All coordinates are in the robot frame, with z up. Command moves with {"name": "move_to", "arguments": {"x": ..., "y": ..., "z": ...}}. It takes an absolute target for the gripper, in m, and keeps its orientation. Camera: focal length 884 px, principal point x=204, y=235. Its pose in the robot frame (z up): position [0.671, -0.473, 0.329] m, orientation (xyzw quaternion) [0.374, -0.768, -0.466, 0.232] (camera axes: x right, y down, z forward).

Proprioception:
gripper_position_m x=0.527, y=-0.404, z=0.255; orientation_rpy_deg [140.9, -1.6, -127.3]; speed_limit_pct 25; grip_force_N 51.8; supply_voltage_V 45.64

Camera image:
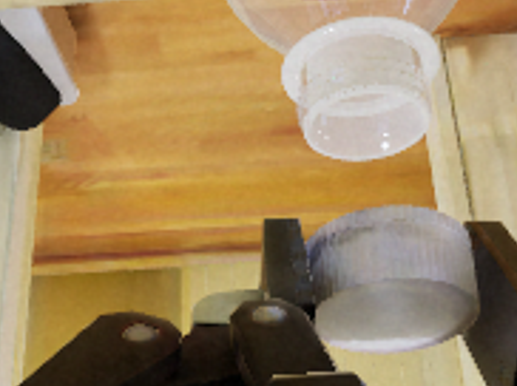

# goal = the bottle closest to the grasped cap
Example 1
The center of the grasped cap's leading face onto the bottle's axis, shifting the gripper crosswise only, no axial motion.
{"name": "move_to", "arguments": {"x": 0.528, "y": -0.403, "z": 0.255}}
